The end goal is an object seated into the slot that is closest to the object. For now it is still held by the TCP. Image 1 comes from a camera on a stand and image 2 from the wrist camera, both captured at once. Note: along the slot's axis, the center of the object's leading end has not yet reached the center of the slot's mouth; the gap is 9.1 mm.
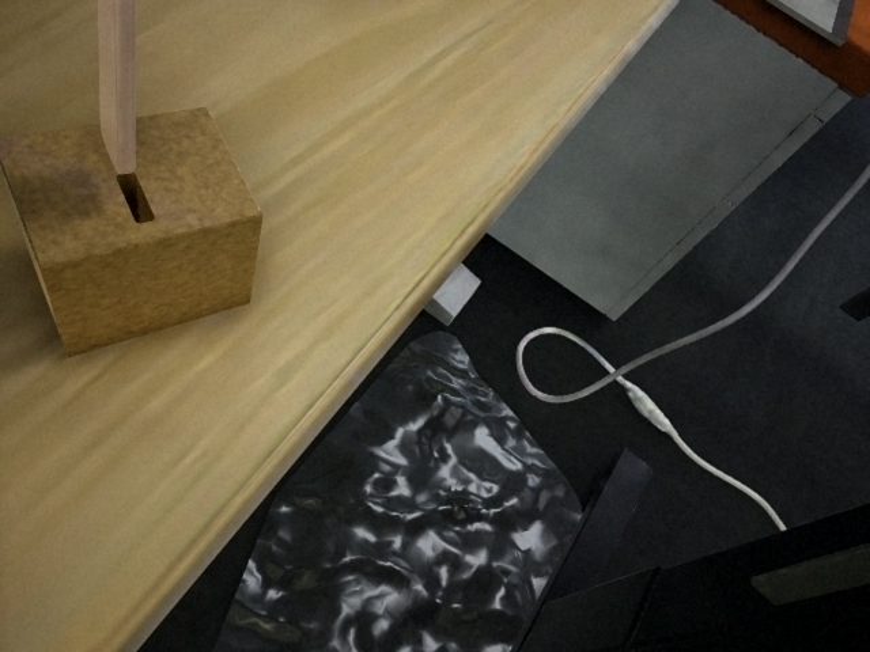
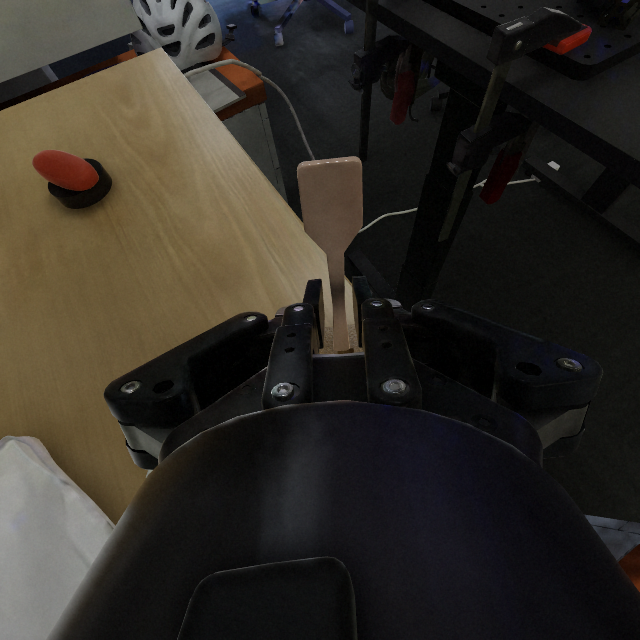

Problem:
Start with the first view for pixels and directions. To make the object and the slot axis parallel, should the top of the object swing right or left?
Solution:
Left
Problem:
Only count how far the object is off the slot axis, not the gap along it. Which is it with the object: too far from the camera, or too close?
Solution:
Too far from the camera, 2.4 mm.
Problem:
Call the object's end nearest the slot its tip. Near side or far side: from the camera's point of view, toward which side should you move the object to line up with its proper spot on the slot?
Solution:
Near side
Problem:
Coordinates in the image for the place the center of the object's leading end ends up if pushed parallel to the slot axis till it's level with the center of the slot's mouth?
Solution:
[121, 187]
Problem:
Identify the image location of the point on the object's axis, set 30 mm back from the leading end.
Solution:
[116, 17]
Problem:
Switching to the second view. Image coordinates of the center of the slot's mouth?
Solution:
[345, 351]
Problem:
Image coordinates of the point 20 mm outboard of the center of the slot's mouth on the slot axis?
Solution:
[345, 341]
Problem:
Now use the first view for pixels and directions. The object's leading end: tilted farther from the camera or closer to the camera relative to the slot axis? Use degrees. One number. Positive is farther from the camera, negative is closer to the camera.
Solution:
-1
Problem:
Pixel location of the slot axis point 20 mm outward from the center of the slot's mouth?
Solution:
[128, 123]
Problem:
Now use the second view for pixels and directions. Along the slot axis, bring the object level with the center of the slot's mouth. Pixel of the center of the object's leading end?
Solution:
[342, 353]
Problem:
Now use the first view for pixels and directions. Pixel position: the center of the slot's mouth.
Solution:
[135, 197]
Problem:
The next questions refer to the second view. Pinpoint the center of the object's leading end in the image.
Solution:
[341, 349]
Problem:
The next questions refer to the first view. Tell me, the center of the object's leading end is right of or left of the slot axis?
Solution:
Left
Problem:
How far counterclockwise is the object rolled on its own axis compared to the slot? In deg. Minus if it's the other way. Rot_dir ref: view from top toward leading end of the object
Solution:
-2
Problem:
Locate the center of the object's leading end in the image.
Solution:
[117, 156]
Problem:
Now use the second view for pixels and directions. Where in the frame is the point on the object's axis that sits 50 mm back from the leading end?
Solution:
[339, 313]
